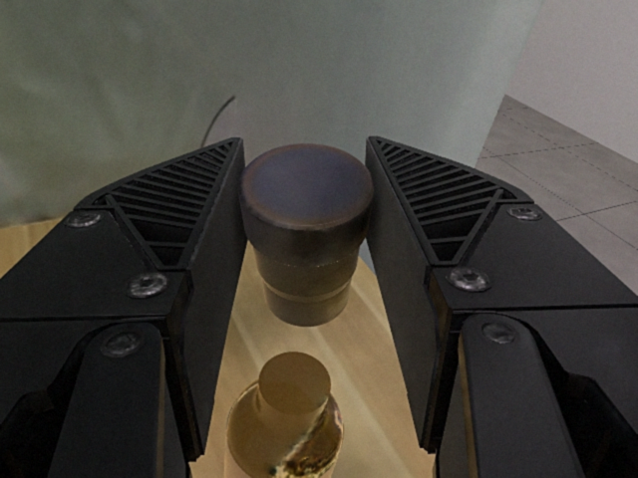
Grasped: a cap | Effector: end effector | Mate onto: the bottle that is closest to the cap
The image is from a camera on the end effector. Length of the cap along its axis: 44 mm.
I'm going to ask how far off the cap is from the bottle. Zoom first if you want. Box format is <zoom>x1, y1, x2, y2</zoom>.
<zoom>170, 118, 530, 478</zoom>
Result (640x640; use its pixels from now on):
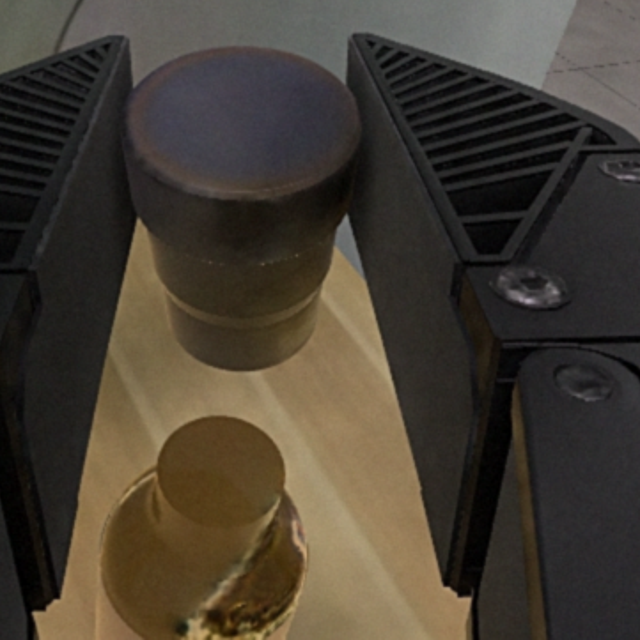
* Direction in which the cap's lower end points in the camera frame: [-0.01, 0.68, 0.73]
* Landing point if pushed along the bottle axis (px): [220, 424]
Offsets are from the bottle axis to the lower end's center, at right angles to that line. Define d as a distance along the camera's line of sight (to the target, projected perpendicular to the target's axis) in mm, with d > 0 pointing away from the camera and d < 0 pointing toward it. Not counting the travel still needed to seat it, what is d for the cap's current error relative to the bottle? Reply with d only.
10
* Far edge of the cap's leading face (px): [252, 251]
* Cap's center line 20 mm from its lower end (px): [241, 233]
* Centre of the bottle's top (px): [221, 468]
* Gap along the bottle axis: 33 mm
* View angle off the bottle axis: 34°
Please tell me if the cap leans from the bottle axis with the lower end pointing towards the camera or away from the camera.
Away
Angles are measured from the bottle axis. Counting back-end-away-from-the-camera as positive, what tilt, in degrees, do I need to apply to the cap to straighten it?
10 degrees
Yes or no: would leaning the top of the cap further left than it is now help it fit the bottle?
no
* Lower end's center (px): [242, 308]
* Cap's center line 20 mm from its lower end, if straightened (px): [259, 221]
